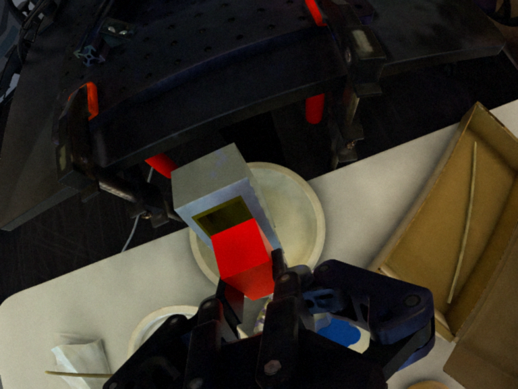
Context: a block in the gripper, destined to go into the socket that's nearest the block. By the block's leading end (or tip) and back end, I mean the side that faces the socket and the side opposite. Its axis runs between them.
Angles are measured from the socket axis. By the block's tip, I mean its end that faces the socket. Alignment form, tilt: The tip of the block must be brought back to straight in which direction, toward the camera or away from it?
The tip must be brought back 4° away from the camera.

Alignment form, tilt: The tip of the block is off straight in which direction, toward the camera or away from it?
The tip is off straight by 4° toward the camera.

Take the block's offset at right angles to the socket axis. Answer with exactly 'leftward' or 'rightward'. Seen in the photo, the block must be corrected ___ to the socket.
leftward

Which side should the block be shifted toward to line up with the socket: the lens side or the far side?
the far side

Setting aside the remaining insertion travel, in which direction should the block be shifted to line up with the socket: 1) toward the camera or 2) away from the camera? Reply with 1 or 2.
2
